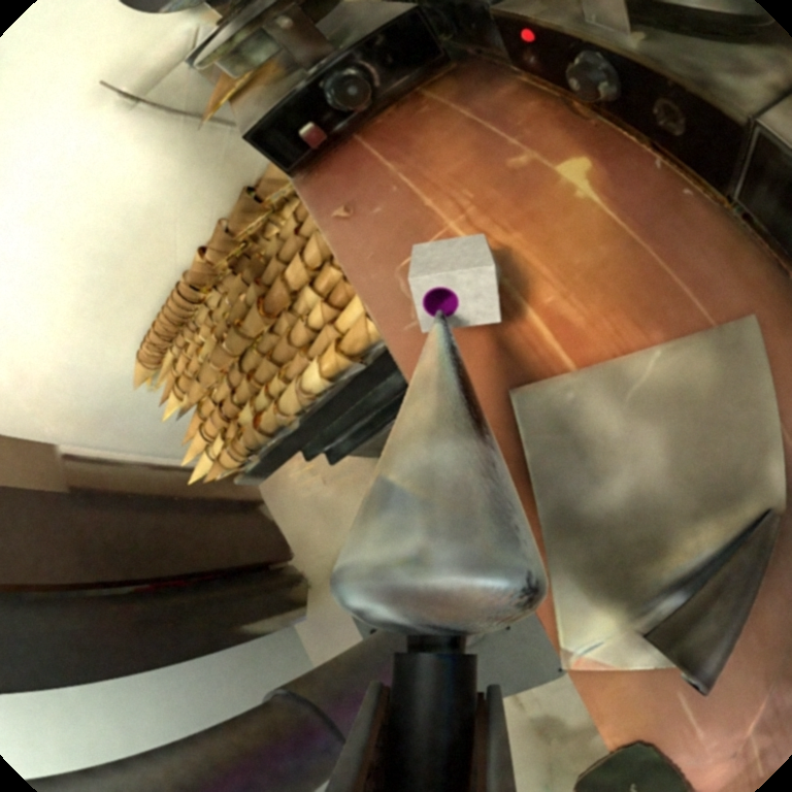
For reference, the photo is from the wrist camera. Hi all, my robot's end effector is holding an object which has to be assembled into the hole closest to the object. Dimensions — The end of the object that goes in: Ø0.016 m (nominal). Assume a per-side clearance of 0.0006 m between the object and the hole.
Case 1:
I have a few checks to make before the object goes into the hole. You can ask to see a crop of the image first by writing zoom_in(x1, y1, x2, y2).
zoom_in(380, 260, 490, 370)
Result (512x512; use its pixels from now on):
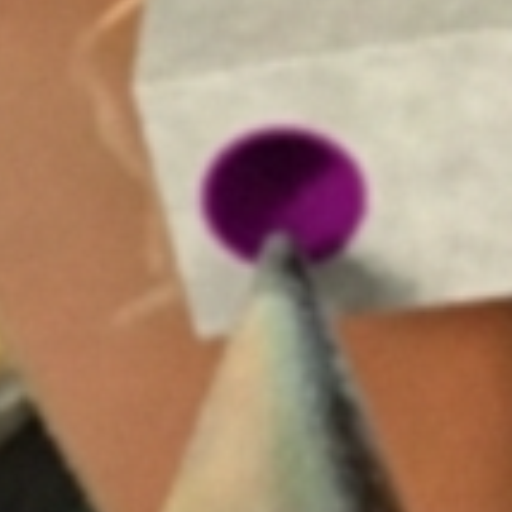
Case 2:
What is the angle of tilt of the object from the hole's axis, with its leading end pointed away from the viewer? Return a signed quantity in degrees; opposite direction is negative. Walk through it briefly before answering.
If it were straight, the object would be seen about 31° from end-on
It's seen about 36° from end-on
Its rear end leans 36 - 31 = 5° away from the viewer, so its leading end points toward the viewer
Answer: -5
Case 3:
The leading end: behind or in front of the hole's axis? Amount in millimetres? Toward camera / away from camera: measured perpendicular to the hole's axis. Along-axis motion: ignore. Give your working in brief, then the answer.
Leading end at (281, 236), hole at (283, 199)
Gap along the axis ≈ 4.1 mm
Pushed straight in, it lands at (281, 218)
Its miss has a component of 19.0 px away from the viewer
Scale that way ≈ 7.37 px/mm
Offset = 19.0 / 7.37 = 2.6 mm
Answer: behind, 2.6 mm
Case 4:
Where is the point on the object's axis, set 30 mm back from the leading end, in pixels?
(285, 408)
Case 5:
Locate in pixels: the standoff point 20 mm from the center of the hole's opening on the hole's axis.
(285, 291)
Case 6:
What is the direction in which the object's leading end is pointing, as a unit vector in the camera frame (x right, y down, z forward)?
[0.07, -0.76, 0.65]
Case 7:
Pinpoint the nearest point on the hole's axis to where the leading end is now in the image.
(284, 217)
